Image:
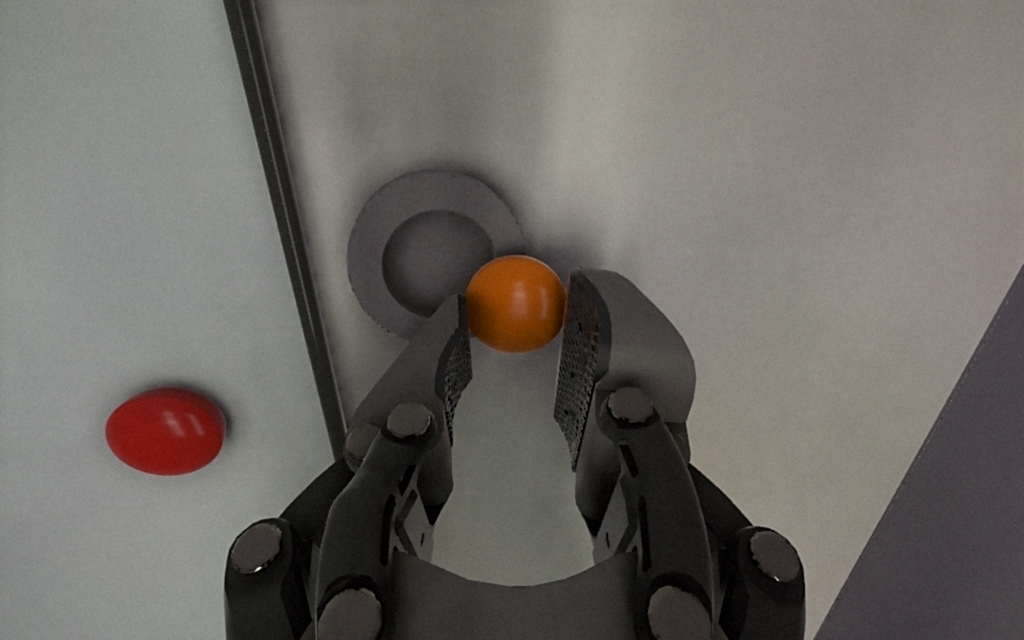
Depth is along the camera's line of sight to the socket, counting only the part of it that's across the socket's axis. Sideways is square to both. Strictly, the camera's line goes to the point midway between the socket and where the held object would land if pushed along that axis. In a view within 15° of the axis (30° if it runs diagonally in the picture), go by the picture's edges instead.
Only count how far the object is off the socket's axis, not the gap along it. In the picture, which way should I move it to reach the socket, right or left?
left
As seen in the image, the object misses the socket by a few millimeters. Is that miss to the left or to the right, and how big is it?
To the right, 16 mm
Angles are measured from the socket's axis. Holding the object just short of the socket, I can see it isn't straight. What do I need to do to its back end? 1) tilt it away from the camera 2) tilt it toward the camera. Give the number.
1
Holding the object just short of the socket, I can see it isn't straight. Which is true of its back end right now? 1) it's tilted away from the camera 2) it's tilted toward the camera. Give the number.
2
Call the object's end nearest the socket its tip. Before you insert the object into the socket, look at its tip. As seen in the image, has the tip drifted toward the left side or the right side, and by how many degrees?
The right side, 12 degrees
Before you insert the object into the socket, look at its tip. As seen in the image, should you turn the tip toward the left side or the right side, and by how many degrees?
The left side, 12 degrees
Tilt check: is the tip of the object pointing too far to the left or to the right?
right
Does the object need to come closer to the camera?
Yes.
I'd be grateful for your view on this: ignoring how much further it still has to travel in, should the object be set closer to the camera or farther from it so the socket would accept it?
closer
